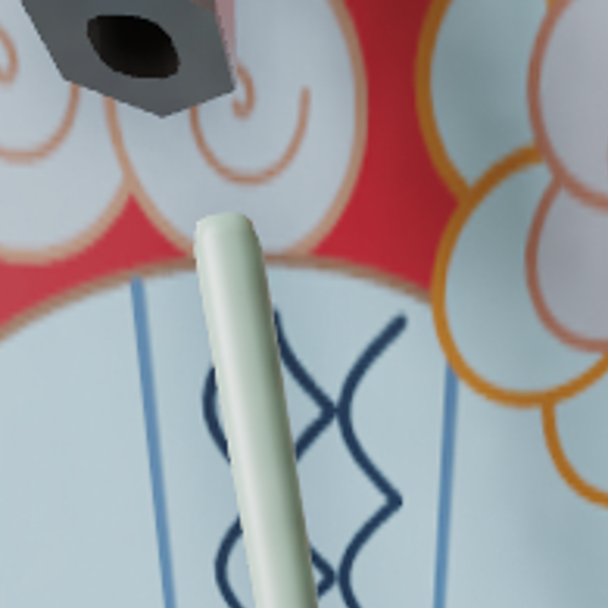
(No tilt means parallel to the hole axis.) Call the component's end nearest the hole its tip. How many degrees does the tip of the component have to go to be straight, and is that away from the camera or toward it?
7°, toward the camera
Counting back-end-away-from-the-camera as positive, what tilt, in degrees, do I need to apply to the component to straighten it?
7 degrees
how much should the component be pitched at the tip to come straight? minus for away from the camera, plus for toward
+7°
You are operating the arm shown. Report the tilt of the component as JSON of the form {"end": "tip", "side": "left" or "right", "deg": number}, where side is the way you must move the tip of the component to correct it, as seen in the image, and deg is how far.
{"end": "tip", "side": "right", "deg": 9}
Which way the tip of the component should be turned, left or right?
It should be turned to the right.
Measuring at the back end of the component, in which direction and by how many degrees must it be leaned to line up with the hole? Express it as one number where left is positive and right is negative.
+9°
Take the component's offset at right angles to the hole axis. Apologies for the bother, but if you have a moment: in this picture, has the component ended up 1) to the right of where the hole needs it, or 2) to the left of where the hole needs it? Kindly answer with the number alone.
1
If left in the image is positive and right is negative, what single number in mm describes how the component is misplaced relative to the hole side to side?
-7.1 mm
